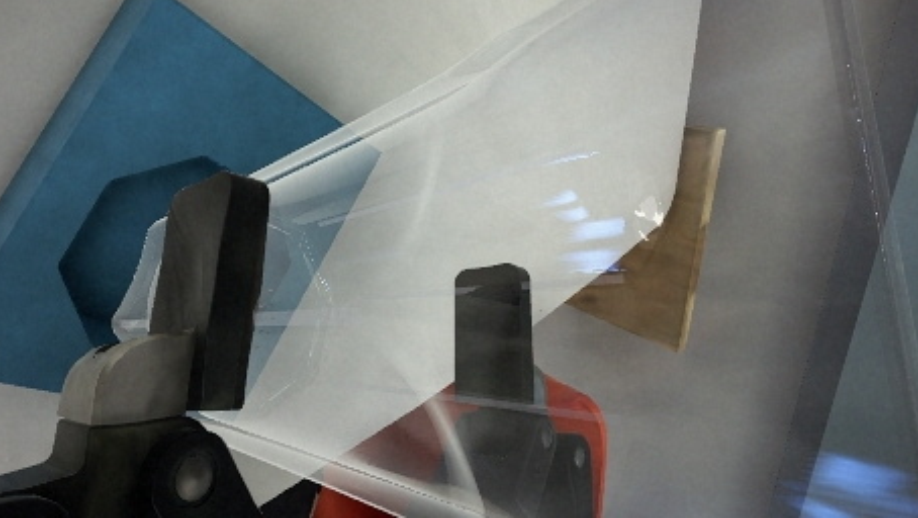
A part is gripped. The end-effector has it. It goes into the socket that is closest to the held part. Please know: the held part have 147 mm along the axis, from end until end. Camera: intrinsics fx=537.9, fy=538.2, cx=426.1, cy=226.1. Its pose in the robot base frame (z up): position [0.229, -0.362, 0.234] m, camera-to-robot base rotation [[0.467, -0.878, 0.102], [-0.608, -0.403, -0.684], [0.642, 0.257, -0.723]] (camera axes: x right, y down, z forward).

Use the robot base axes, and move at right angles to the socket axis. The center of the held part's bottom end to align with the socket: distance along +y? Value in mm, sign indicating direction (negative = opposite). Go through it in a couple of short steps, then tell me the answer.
Move right ≈ 0.0 mm, along [0.61, -0.79, 0.00]
Move toward the bottom of the picture ≈ 0.4 mm, along [-0.79, -0.61, 0.00]
y: 0.0 × -0.79 + 0.4 × -0.61 = -0.2 mm
Answer: -0.2
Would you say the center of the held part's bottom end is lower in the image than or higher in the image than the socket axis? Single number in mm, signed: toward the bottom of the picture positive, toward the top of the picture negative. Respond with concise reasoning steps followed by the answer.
Leading end at (239, 310), socket at (190, 264)
Gap along the axis ≈ 45.2 mm
Pushed straight in, it lands at (189, 263)
Its miss has a component of 1.2 px toward the top of the picture
Scale that way ≈ 2.62 px/mm
Offset = 1.2 / 2.62 = 0.5 mm
Answer: -0.5
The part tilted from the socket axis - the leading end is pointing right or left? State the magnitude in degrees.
13° left
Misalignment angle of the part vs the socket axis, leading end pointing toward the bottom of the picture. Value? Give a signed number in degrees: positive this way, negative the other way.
20
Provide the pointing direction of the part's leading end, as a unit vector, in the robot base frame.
[-0.41, -0.03, -0.91]
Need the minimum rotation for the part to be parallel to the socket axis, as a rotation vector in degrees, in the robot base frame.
[2, -24, 0]
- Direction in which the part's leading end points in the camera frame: [-0.76, 0.14, 0.64]
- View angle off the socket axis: 26°
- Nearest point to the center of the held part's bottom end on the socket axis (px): (239, 312)
